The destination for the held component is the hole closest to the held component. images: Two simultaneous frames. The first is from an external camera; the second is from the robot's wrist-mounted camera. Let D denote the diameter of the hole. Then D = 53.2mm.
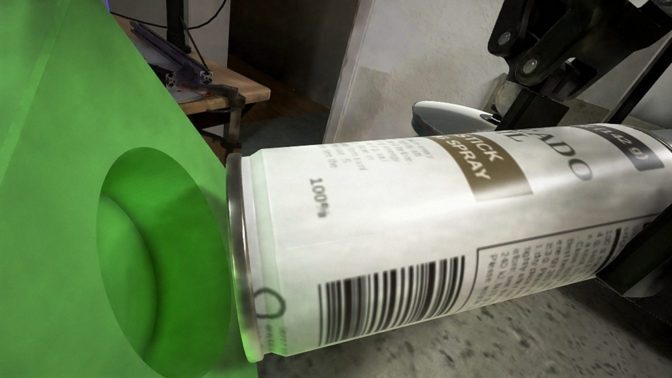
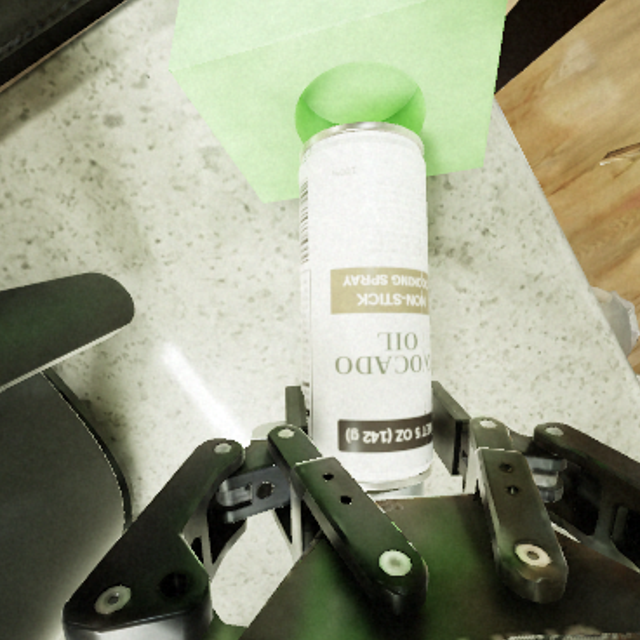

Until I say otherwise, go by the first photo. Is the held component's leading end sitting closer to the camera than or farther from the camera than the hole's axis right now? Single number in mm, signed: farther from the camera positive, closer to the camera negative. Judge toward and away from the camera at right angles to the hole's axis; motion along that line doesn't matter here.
5
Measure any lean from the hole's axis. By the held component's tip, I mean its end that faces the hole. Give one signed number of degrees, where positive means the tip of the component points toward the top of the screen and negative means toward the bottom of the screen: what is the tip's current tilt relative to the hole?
8.7
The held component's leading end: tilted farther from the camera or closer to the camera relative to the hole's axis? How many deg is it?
closer, 12.3°
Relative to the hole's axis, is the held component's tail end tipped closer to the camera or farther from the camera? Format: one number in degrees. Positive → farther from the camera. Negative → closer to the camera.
12.3
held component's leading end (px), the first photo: [240, 252]
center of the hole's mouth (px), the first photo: [185, 254]
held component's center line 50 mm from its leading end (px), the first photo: [413, 224]
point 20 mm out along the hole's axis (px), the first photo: [266, 230]
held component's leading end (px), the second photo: [360, 154]
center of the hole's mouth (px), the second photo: [359, 121]
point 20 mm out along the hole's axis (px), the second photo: [360, 162]
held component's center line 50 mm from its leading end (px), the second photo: [363, 273]
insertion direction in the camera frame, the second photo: [0.01, -0.95, 0.30]
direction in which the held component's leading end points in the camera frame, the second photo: [-0.02, -1.00, 0.04]
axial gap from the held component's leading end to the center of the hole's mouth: 11 mm
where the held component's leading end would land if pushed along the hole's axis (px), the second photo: [360, 133]
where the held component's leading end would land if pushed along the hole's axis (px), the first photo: [198, 265]
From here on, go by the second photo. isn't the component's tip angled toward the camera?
yes
